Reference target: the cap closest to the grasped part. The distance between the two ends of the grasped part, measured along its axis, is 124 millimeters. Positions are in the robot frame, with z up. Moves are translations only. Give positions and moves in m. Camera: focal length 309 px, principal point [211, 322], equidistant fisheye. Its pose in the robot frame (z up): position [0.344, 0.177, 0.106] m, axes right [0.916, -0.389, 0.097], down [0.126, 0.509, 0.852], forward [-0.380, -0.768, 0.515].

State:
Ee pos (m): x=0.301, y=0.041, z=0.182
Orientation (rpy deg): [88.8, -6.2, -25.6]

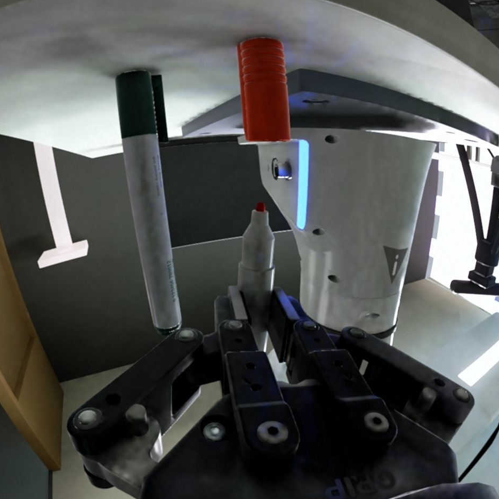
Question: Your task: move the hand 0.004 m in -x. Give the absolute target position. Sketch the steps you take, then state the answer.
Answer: Now at x=0.301, y=0.041, z=0.182
Move by x=-0.004, y=0.000, z=0.000
x: 0.301 - 0.004 = 0.297
y: 0.041 + 0.000 = 0.041
z: 0.182 + 0.000 = 0.182
Answer: x=0.297, y=0.041, z=0.182
